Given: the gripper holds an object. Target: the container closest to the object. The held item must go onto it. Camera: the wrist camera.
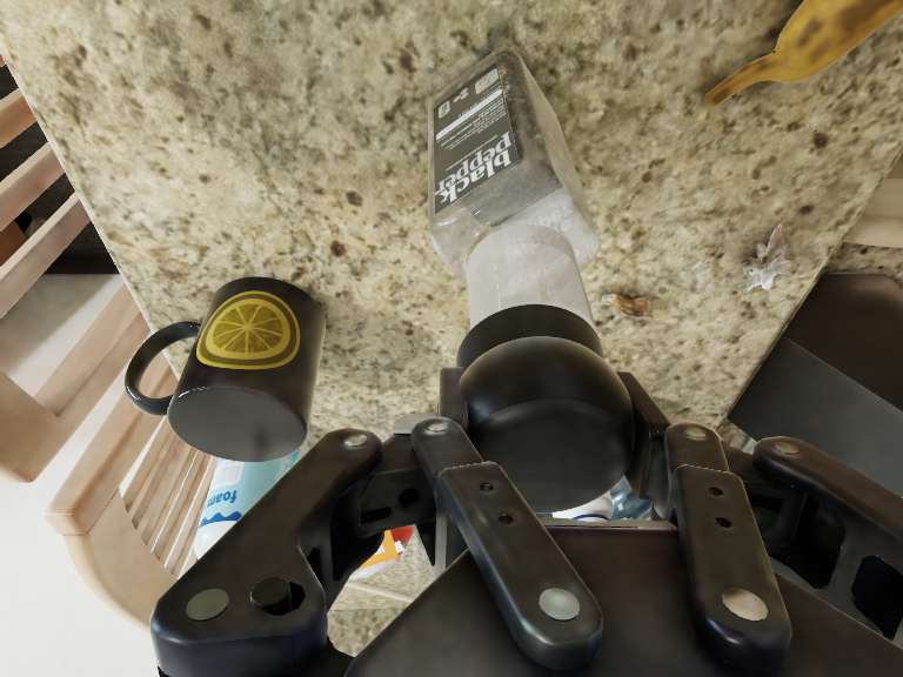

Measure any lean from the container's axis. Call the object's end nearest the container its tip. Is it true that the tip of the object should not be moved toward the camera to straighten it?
No
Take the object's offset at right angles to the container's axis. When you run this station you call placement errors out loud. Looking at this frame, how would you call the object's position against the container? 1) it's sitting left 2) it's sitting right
1
